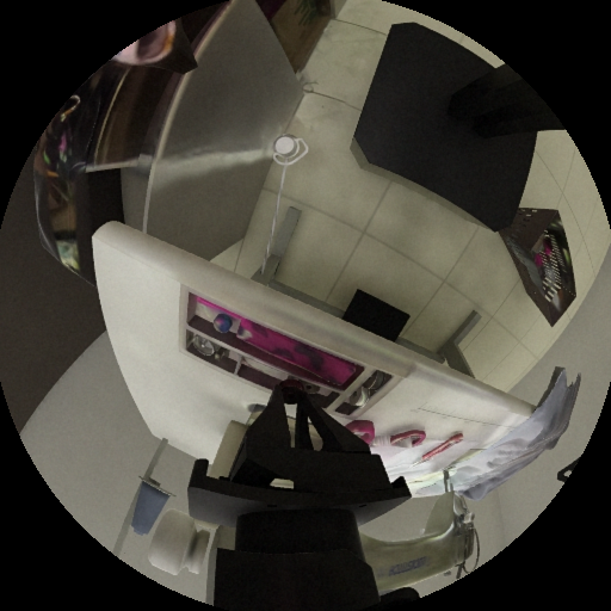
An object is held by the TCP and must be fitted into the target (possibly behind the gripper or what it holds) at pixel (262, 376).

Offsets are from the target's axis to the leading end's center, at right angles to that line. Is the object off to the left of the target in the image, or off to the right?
It's off to the right.
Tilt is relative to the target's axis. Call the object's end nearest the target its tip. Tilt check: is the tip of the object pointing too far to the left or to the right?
left
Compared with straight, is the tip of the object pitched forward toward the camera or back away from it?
The tip is pitched back away from the camera.
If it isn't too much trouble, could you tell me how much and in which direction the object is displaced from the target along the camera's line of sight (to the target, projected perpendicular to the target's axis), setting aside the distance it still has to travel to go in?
8 mm toward the camera
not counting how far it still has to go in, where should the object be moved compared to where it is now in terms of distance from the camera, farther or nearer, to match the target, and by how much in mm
farther, 8 mm
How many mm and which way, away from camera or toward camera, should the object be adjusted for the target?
8 mm away from the camera.
